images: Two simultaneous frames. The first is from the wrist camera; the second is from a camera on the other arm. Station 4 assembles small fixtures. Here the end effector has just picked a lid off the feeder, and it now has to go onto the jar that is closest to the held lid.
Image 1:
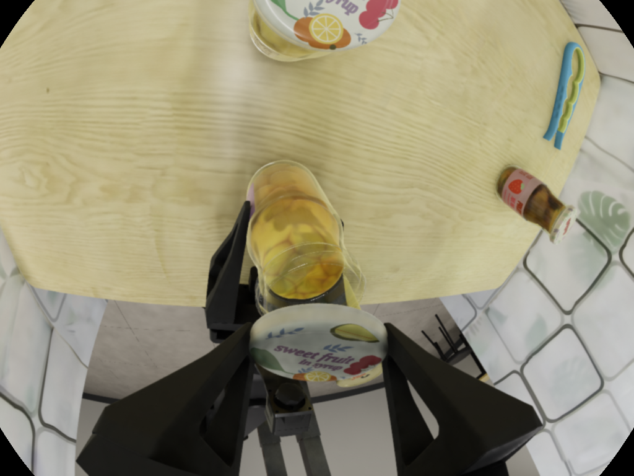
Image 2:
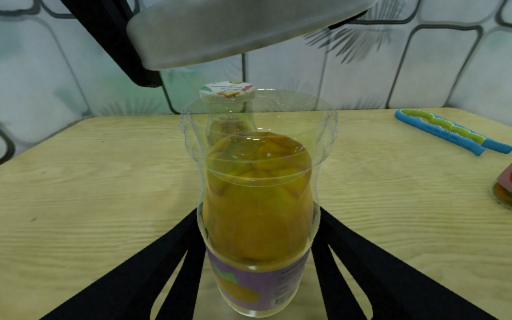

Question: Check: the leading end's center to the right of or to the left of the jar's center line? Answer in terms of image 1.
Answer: Left

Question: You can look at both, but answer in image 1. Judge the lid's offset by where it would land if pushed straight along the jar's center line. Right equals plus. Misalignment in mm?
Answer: -3 mm

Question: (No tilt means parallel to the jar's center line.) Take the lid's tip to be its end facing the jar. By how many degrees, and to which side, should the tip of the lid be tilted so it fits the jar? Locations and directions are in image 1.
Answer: 14° to the left

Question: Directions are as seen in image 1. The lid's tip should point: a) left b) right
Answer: a
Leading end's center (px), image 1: (318, 342)
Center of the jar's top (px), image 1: (314, 303)
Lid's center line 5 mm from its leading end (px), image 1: (318, 352)
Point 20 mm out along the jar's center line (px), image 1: (325, 338)
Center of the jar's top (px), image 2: (258, 103)
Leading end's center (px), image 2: (251, 32)
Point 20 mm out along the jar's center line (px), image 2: (259, 35)
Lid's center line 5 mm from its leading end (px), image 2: (246, 10)
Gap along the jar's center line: 21 mm
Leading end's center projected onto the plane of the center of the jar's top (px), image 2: (252, 106)
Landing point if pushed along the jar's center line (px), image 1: (308, 306)

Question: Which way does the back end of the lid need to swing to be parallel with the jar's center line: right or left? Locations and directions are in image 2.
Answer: Right
